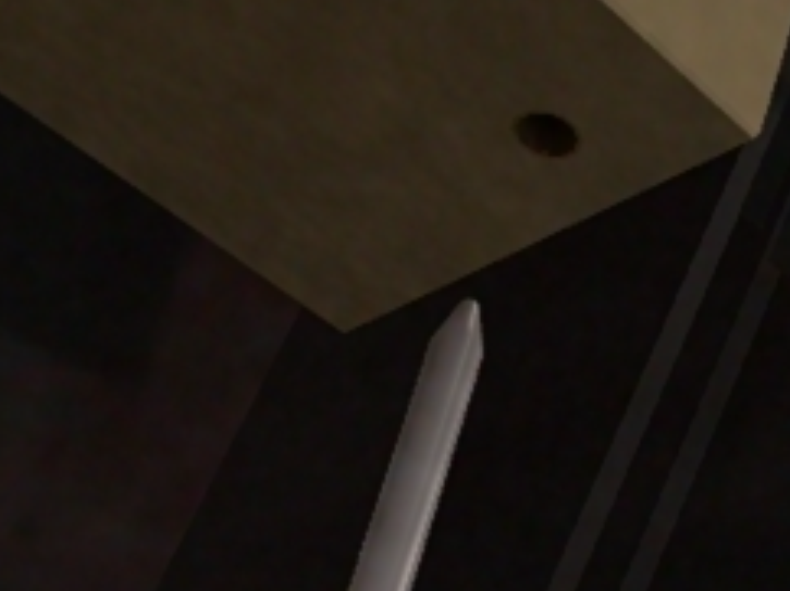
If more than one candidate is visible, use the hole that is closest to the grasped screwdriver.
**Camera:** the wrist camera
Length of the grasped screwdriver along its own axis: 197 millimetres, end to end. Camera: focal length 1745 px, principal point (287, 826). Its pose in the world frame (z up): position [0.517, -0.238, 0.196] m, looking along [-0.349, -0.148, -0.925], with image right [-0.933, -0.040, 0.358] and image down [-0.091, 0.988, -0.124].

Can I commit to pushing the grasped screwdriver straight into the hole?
No. Tilt the grasped screwdriver's back end 13.2° farther from the camera, pivoting on its leading end. Move the grasped screwdriver 0.0018 m right and 0.0041 m farther from the camera. Then slide it straight in.
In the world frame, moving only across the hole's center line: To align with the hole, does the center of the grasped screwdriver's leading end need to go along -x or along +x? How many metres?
-x, 0.0028 m
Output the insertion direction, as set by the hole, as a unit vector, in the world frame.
[-0.29, -0.96, 0.00]
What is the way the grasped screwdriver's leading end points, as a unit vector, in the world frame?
[-0.34, -0.91, -0.22]
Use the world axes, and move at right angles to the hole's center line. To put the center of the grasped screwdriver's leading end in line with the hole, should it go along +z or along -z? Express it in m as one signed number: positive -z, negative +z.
0.0033
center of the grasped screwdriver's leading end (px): (469, 306)
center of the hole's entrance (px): (546, 135)
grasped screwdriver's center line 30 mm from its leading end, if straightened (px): (375, 587)
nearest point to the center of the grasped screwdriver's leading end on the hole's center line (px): (480, 334)
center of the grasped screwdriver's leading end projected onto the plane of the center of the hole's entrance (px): (538, 103)
